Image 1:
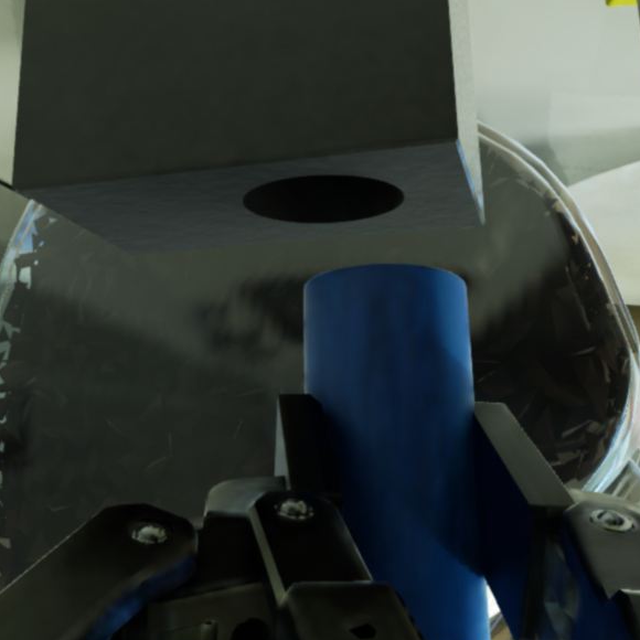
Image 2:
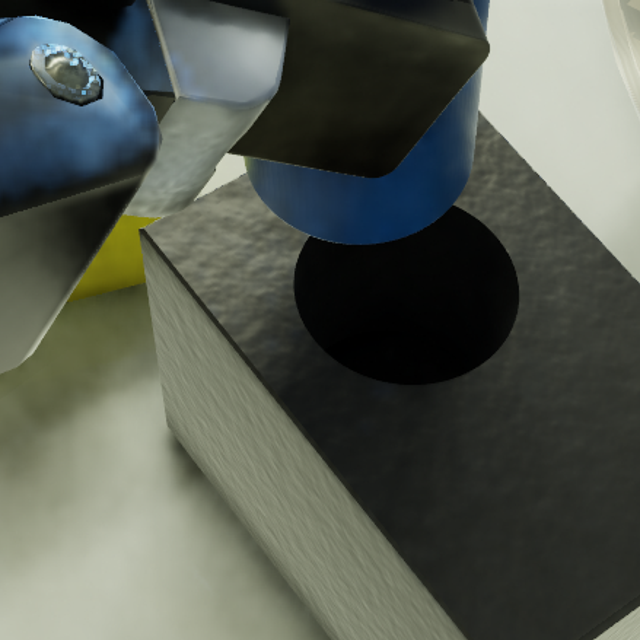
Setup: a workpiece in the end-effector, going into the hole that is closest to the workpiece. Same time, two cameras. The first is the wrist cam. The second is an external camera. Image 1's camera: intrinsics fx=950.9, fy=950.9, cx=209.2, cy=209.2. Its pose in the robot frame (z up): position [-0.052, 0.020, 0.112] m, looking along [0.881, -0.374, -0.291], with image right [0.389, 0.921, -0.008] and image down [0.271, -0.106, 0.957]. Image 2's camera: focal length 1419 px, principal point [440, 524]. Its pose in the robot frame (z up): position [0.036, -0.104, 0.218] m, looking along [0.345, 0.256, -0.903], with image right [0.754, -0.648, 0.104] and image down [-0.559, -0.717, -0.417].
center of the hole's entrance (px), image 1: [322, 201]
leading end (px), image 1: [383, 286]
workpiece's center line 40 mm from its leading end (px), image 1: [392, 516]
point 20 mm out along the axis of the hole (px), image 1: [325, 303]
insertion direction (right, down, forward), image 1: [0.01, -0.96, 0.29]
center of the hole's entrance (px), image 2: [407, 286]
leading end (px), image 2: [358, 148]
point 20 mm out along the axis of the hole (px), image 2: [420, 194]
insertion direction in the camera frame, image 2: [-0.10, 0.42, 0.90]
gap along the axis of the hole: 17.9 mm
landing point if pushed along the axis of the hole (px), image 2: [352, 233]
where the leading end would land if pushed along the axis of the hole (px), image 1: [379, 193]
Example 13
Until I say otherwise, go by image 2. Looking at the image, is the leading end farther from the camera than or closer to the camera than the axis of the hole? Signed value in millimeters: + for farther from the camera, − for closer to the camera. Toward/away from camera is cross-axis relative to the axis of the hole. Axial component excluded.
7.5
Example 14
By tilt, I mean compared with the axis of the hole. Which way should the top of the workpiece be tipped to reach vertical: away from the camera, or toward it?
away
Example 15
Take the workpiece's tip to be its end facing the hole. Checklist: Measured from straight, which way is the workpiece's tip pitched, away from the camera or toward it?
The tip is pitched 3° away from the camera.
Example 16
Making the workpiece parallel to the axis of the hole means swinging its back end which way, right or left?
right
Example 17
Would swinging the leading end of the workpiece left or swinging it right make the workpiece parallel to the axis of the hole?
left
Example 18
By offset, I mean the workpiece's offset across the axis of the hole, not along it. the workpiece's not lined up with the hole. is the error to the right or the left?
to the left
